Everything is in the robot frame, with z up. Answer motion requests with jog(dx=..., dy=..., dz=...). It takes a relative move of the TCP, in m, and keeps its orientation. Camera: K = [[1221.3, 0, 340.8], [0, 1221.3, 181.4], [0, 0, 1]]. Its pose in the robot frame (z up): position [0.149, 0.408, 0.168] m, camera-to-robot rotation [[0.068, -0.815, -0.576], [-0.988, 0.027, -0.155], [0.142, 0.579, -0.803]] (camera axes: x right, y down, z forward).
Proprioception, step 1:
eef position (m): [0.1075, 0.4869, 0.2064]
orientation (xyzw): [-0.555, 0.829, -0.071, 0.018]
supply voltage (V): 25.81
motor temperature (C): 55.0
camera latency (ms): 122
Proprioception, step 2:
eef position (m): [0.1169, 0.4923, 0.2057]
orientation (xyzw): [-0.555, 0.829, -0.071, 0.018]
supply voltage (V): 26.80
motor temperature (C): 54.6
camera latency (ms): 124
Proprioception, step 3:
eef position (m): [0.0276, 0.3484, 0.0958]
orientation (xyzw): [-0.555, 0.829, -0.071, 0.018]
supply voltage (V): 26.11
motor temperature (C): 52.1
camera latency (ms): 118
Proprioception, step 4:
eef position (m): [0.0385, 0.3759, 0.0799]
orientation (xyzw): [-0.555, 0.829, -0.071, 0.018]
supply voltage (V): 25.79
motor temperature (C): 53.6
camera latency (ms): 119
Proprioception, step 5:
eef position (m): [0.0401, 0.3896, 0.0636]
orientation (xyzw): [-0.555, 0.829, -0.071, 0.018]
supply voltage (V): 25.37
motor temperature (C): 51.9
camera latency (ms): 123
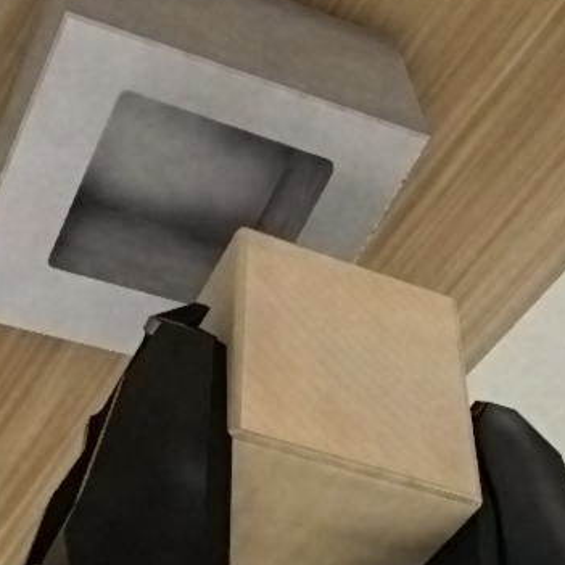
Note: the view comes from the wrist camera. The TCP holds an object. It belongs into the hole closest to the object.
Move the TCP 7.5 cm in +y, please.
jog(dx=0.0000, dy=0.0750, dz=0.0000)
